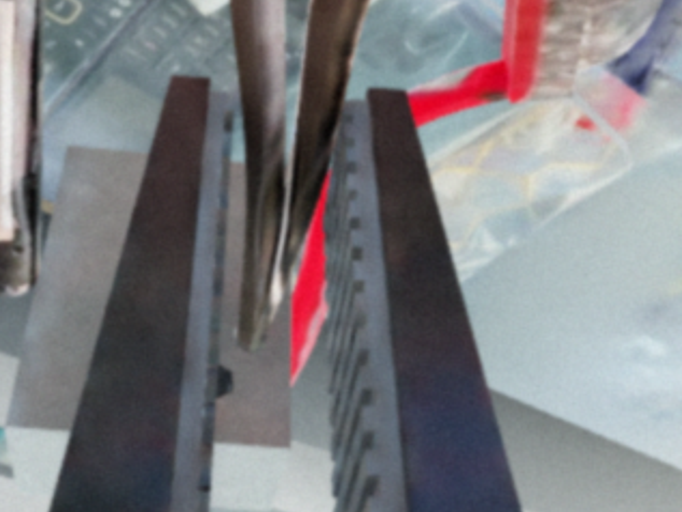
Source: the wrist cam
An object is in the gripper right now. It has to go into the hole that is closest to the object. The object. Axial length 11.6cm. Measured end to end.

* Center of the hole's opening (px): [211, 380]
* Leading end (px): [250, 339]
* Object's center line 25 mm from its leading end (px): [266, 250]
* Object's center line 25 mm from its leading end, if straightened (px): [268, 251]
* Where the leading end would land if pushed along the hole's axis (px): [238, 394]
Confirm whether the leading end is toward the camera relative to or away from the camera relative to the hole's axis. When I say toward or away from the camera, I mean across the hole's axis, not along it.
Toward
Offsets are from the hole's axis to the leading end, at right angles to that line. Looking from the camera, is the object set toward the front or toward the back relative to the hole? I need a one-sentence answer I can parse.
It is set toward the front.
